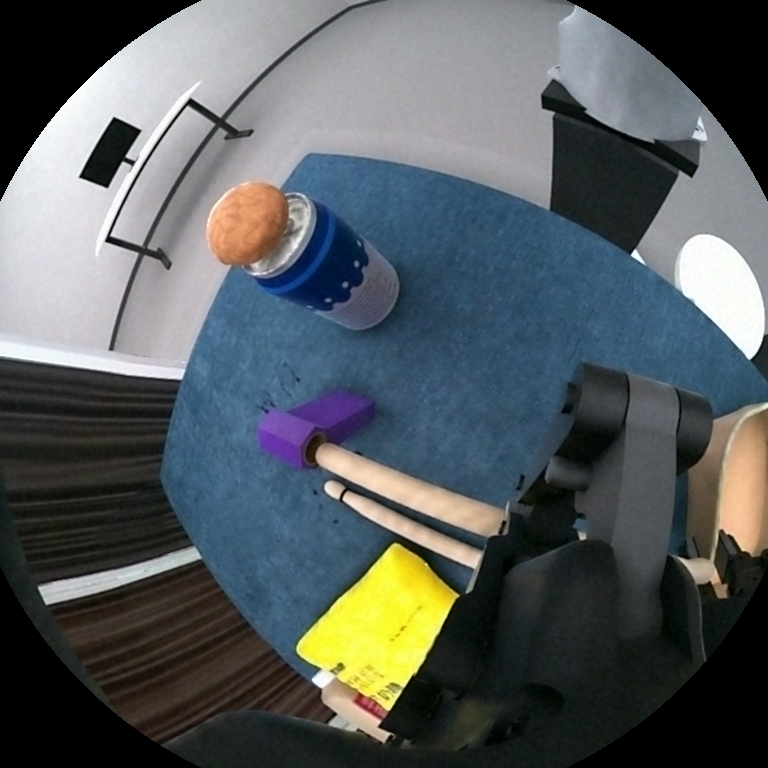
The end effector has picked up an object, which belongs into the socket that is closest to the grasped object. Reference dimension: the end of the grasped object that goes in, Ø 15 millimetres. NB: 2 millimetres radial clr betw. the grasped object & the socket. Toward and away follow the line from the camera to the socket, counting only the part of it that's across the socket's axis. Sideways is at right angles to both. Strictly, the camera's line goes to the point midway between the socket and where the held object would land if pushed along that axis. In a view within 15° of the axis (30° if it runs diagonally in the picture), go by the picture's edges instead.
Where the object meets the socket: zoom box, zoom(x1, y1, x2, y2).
zoom(270, 380, 400, 510)
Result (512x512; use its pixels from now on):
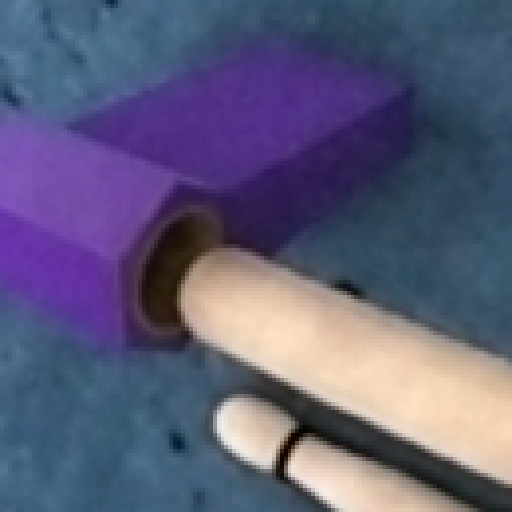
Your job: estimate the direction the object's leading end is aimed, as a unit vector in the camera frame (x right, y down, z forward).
[-0.84, -0.21, 0.51]
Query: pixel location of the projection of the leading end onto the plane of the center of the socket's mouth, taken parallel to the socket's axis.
(192, 280)
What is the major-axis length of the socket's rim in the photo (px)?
123 px
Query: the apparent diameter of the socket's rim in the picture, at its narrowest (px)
69 px
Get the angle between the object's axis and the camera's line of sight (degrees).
52°
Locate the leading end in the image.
(200, 284)
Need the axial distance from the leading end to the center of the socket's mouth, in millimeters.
2 mm
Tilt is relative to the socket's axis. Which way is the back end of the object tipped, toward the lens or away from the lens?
Toward the lens
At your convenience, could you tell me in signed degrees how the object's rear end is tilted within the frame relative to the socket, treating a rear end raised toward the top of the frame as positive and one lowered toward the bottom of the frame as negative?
-2°
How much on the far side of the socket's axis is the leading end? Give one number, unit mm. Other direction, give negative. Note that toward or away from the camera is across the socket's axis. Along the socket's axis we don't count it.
4
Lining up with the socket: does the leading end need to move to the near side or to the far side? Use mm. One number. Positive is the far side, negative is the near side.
-4
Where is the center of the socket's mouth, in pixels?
(180, 271)
